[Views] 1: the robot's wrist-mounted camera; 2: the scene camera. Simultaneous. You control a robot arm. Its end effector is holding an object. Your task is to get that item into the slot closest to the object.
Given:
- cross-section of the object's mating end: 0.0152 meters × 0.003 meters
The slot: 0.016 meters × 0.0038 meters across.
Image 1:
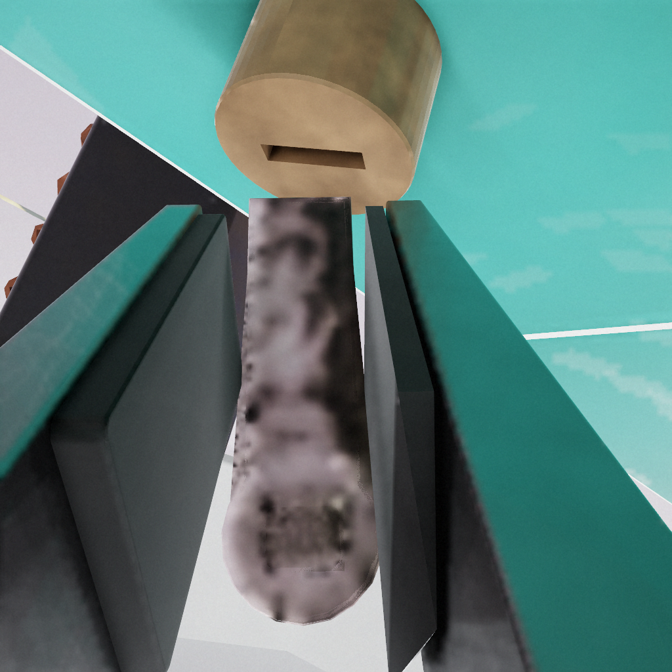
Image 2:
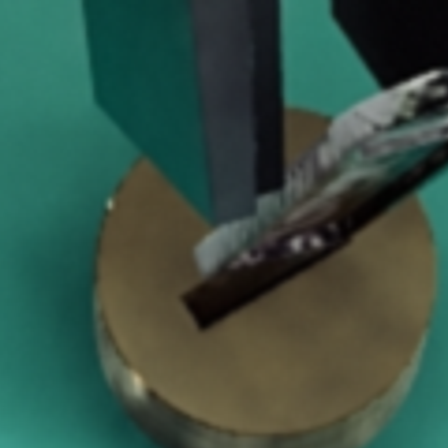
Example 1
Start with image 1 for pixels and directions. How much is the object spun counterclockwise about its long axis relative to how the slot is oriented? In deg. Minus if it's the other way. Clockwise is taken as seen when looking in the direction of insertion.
-12.8
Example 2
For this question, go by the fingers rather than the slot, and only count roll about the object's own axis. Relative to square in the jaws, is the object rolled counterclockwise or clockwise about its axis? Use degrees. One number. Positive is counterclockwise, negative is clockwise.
-1.0
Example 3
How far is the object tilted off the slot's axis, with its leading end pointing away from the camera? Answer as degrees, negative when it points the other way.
-0.6
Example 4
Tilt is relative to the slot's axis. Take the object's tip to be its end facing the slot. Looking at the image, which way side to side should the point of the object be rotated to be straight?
Right
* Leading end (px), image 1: [300, 201]
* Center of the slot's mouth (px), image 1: [312, 156]
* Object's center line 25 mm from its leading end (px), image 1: [301, 370]
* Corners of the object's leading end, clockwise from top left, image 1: [248, 197], [351, 195], [350, 205], [251, 207]
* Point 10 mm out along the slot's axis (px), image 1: [294, 212]
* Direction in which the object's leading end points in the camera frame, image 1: [-0.02, -0.96, 0.27]
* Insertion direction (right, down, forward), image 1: [0.26, -0.91, 0.33]
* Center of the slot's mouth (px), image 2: [266, 269]
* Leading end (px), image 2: [272, 243]
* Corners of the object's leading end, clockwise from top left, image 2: [192, 247], [340, 208], [351, 239], [203, 279]
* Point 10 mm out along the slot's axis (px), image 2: [269, 243]
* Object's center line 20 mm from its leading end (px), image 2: [345, 187]
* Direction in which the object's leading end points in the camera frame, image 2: [-0.32, 0.18, 0.93]
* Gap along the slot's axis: 8 mm
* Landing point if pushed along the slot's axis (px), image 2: [269, 264]
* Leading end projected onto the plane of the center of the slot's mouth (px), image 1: [315, 156]
